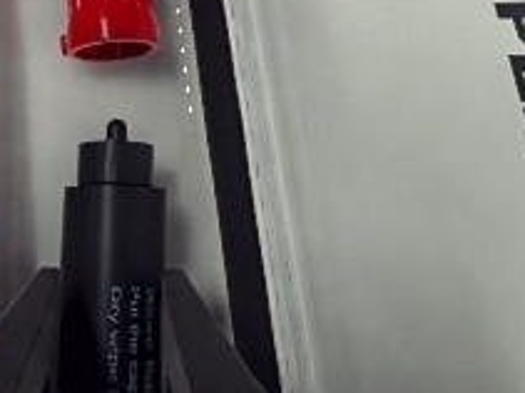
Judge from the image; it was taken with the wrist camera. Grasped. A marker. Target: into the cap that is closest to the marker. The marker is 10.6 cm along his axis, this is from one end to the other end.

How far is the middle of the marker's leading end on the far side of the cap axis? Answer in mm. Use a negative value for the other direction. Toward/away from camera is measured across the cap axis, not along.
-2.3
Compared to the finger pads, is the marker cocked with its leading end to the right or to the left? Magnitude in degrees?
1° right
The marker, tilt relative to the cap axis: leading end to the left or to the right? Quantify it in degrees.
6° right
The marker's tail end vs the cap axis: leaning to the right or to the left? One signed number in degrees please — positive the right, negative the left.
-6
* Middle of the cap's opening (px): (113, 51)
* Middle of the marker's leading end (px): (117, 117)
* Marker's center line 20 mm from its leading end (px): (113, 234)
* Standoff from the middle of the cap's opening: 13.0 mm
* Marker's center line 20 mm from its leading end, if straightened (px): (127, 233)
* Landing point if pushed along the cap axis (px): (111, 48)
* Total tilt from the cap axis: 7°
